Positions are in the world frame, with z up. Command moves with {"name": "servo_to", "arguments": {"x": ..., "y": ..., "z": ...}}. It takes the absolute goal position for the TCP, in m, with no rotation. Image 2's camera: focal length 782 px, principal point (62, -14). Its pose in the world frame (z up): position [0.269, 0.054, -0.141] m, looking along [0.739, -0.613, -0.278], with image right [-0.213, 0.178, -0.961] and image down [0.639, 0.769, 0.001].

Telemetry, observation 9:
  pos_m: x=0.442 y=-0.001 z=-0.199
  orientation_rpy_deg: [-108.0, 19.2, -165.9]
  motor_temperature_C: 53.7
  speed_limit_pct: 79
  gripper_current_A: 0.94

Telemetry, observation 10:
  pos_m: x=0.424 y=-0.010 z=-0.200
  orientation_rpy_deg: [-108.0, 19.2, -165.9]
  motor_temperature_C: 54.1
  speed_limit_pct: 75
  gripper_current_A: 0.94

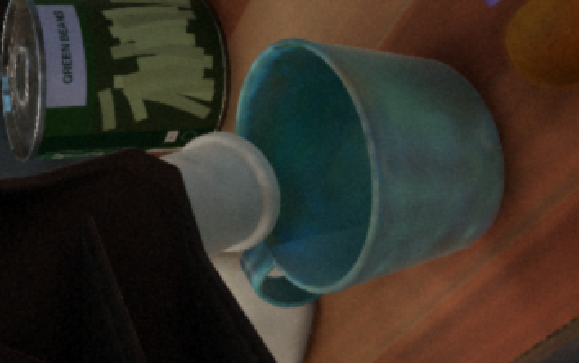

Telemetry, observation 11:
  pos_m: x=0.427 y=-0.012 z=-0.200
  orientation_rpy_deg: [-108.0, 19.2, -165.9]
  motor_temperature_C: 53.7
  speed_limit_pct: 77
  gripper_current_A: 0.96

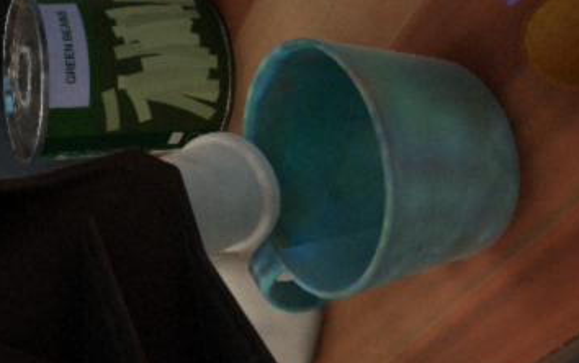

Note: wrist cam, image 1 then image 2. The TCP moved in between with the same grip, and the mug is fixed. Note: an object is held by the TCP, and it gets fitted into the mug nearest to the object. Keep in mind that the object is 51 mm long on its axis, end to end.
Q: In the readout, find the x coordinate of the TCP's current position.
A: 0.427 m
